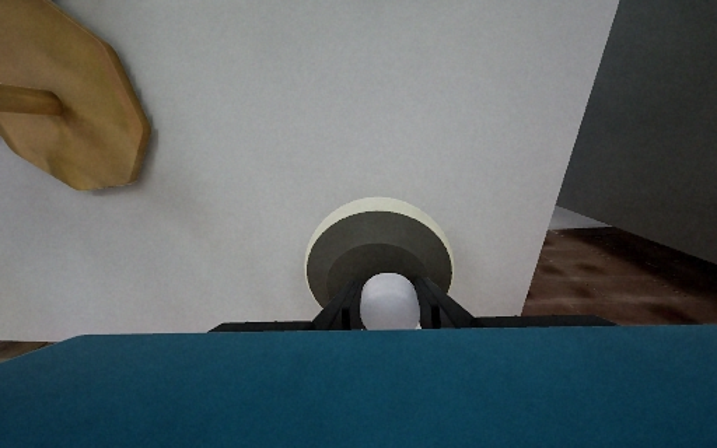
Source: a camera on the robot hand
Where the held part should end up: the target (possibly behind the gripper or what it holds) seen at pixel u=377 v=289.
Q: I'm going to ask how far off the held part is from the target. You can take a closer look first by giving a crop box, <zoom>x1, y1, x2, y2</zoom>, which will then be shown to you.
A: <zoom>250, 180, 490, 420</zoom>
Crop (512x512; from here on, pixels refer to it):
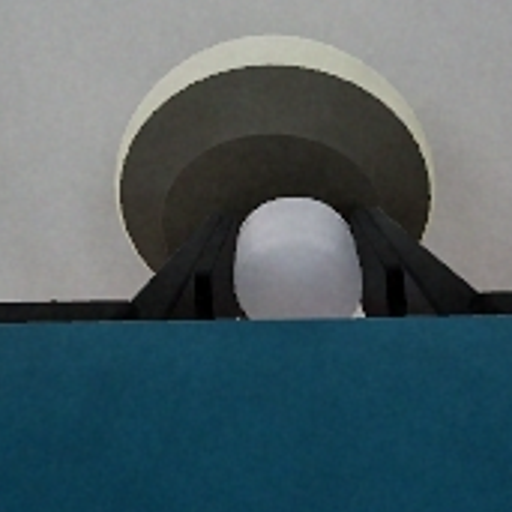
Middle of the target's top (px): (271, 232)
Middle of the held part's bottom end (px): (294, 246)
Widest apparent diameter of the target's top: 228 px
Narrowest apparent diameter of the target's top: 183 px
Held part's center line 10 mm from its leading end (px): (296, 271)
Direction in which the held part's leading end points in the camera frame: [0.09, -0.30, 0.95]
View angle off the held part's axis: 36°
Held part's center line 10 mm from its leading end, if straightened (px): (297, 274)
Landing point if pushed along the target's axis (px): (291, 209)

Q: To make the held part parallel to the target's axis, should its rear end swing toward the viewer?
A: No

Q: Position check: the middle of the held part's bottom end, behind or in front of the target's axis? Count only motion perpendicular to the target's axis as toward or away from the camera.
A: In front

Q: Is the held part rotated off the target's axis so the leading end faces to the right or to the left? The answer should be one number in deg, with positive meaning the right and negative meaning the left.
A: 0
